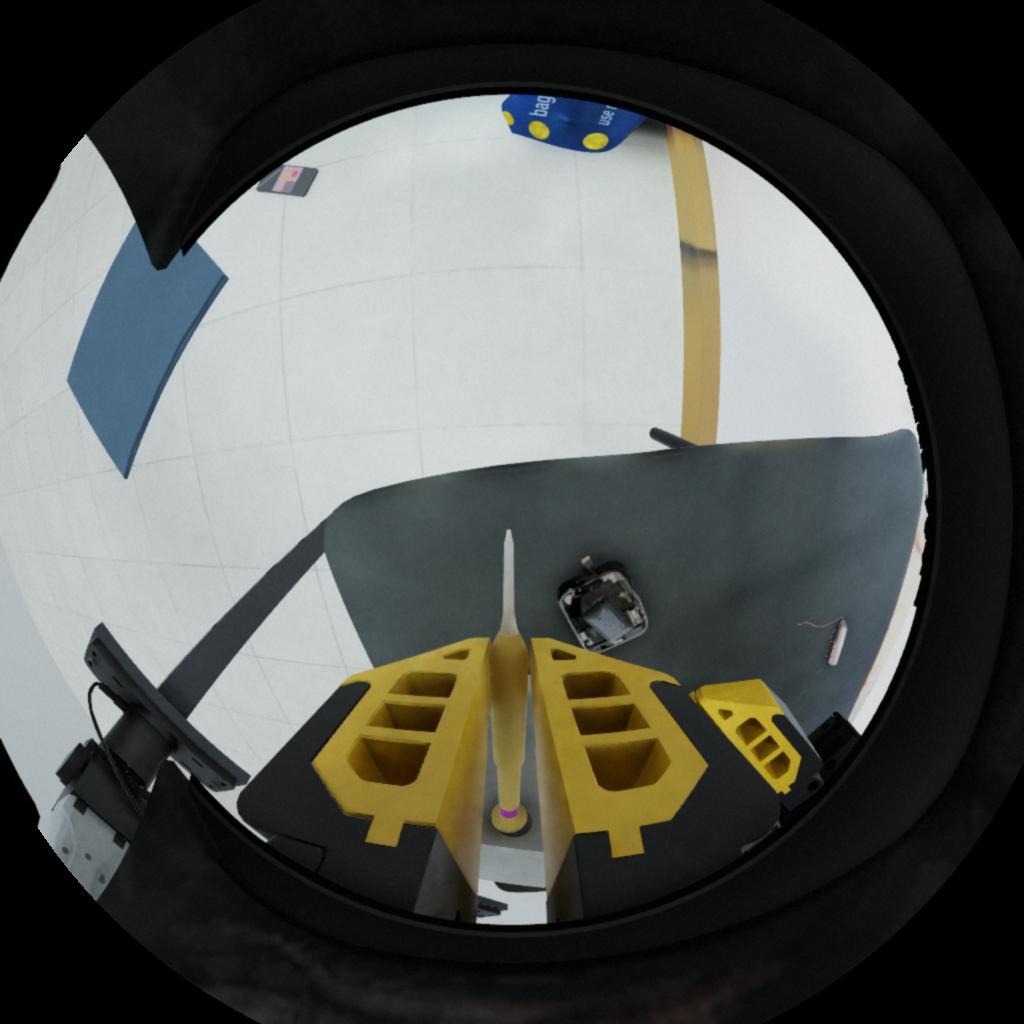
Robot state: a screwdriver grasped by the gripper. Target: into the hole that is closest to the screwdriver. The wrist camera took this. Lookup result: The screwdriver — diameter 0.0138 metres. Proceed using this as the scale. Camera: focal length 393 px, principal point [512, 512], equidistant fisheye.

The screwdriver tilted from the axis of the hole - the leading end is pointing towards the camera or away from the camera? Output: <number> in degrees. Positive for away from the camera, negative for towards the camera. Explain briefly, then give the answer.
Leading end at [509, 819]
50 mm back along its center line: [509, 756]
If it were straight, that would be at [507, 754]
The difference has a component of 2.2 px towards the camera
At about 2.5 px/mm, that's 2.2 / 2.5 = 0.9 mm
Its tail end leans asin(0.9 / 50) = 1° that way, so its leading end points away from the camera
Answer: 1

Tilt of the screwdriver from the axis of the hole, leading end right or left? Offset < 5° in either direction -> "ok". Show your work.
Leading end at [509, 819]
50 mm back along its center line: [509, 756]
If it were straight, that would be at [507, 754]
The difference has a component of 1.9 px right
At about 3.23 px/mm, that's 1.9 / 3.23 = 0.6 mm
Its tail end leans asin(0.6 / 50) = 1° that way, so its leading end points left
Answer: ok
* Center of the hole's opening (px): [514, 822]
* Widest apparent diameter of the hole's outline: 37 px
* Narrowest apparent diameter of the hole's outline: 30 px
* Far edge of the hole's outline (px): [513, 807]
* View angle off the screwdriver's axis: 24°
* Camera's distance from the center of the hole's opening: 17.6 cm
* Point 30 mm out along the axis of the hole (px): [513, 789]
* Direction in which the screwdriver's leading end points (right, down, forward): [0.00, 0.93, 0.36]
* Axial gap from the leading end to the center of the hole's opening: 2.9 mm
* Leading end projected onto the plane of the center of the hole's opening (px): [509, 821]
